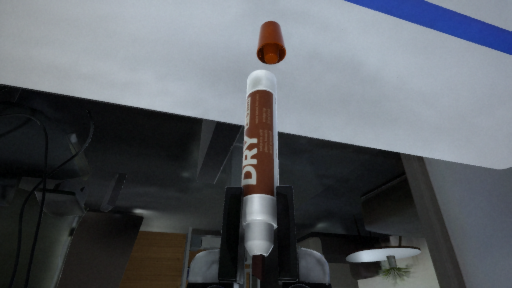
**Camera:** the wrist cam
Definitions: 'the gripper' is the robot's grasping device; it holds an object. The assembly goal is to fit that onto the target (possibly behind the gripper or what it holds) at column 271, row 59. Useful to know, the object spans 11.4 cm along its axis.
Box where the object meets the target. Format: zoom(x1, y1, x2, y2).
zoom(220, 40, 320, 140)
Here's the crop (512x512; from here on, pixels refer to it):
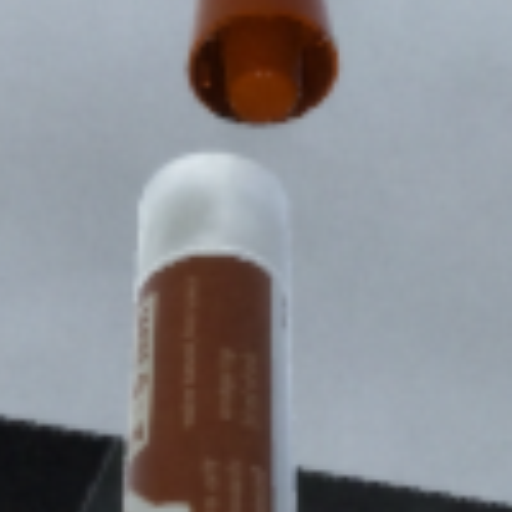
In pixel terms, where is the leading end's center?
(214, 208)
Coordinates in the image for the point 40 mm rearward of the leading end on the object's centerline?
(209, 467)
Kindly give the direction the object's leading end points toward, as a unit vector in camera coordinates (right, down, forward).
[0.02, -0.81, 0.59]
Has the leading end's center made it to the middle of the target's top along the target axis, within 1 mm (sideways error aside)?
No
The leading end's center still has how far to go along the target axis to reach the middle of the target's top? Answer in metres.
0.0154 m
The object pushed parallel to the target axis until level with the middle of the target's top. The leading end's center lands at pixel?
(212, 115)
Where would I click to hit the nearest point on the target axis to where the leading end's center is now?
(267, 193)
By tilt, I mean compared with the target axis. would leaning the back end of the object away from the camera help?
yes
